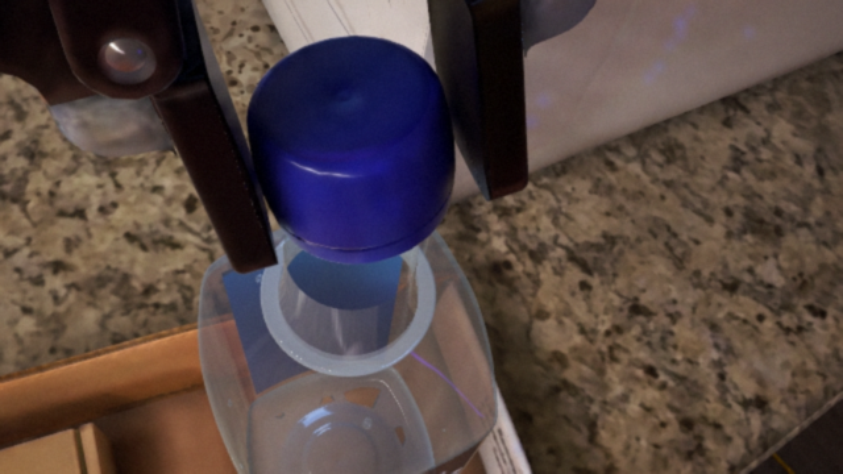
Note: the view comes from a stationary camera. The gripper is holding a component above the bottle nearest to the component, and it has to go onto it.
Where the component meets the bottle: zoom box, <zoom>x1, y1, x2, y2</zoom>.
<zoom>170, 10, 550, 390</zoom>
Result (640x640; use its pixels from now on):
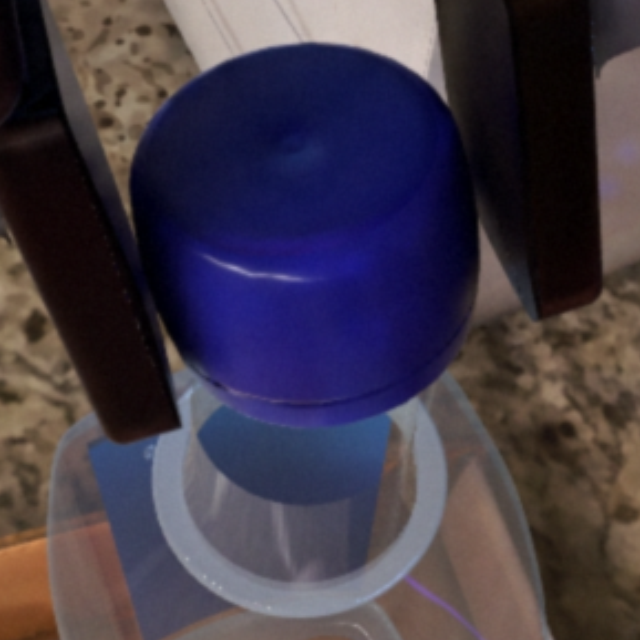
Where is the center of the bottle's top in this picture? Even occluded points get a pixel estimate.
(305, 400)
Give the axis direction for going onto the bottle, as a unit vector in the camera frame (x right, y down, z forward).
[-0.10, 0.46, 0.88]
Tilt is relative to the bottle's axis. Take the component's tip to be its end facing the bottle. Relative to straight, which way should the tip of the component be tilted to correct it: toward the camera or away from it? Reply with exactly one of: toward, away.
away
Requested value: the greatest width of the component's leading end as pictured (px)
305 px
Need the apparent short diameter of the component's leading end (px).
235 px
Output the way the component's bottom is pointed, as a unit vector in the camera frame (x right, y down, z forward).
[0.08, 0.58, 0.81]
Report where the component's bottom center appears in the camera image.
(325, 305)
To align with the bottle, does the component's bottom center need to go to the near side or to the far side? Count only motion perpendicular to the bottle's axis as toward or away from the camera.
near side
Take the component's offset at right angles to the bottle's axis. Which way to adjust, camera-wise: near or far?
Near.
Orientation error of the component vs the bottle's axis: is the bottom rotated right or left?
right
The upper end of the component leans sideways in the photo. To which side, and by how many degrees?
Left, 10°
